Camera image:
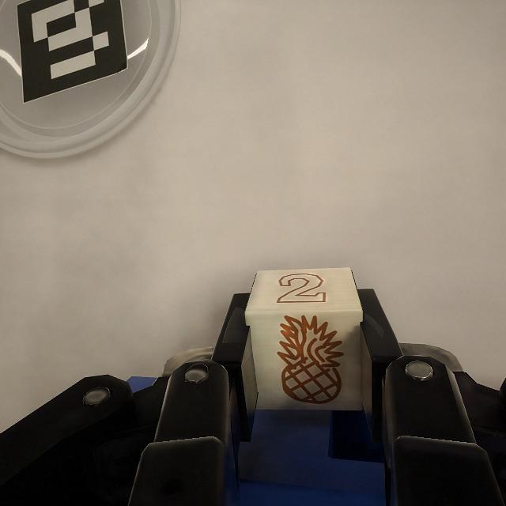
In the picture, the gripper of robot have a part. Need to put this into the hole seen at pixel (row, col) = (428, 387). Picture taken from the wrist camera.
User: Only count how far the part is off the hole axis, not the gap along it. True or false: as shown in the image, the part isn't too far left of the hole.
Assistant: False
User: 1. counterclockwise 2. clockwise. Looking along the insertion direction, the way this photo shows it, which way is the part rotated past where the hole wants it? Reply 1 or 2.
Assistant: 1
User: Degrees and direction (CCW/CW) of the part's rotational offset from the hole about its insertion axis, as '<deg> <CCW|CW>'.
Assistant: 5 CCW
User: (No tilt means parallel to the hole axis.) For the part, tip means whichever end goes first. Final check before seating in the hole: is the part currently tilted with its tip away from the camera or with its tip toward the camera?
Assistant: It is tilted with its tip 10° away from the camera.
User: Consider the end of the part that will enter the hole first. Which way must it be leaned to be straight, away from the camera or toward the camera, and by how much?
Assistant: Toward the camera, 10°
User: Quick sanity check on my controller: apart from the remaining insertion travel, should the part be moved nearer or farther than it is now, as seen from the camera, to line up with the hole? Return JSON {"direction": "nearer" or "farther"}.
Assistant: {"direction": "nearer"}
